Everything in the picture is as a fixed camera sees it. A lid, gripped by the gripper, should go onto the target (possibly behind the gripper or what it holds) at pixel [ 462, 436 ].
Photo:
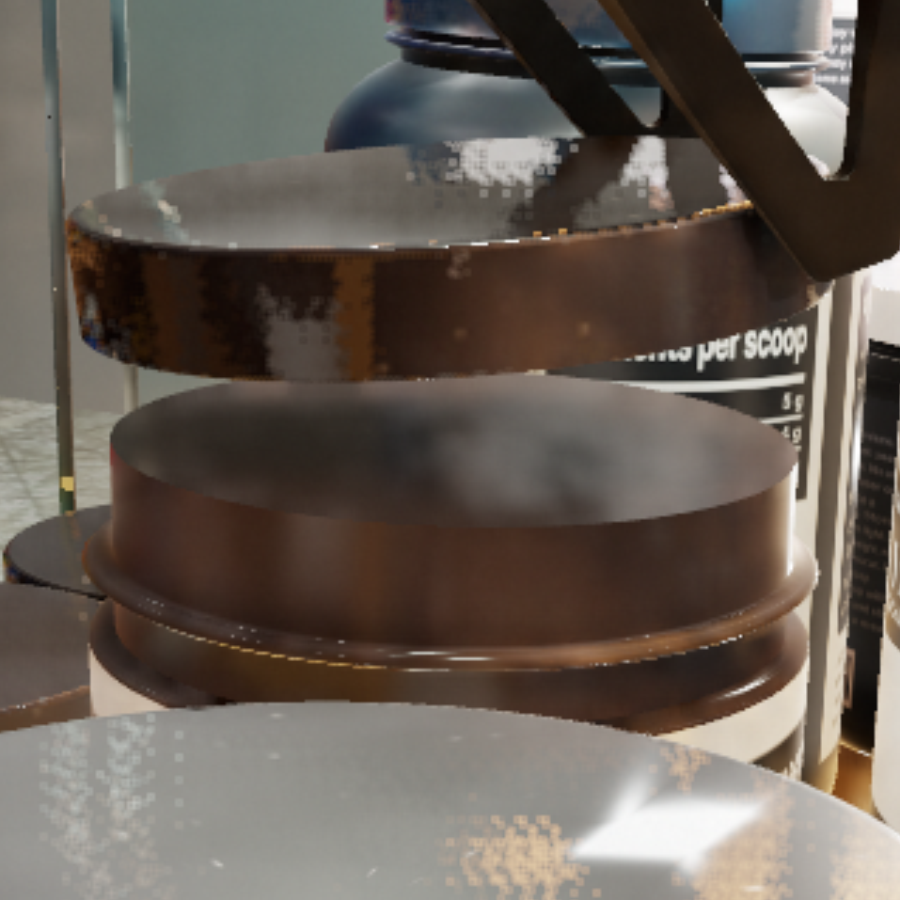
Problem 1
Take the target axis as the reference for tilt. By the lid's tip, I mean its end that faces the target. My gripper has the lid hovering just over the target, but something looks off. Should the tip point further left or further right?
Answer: Further left.
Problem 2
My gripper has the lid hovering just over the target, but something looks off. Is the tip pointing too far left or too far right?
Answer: Too far right.
